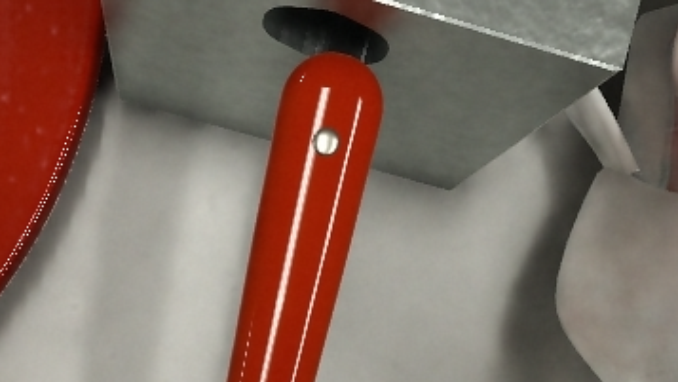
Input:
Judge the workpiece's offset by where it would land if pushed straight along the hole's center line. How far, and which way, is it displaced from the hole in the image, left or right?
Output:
3.8 mm right
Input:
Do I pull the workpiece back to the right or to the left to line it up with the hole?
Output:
left
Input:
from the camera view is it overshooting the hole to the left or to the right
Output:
to the right
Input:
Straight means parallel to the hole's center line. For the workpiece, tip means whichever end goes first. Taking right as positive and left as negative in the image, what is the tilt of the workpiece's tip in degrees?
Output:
-2°
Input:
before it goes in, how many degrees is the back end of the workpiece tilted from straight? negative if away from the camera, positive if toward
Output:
-5°
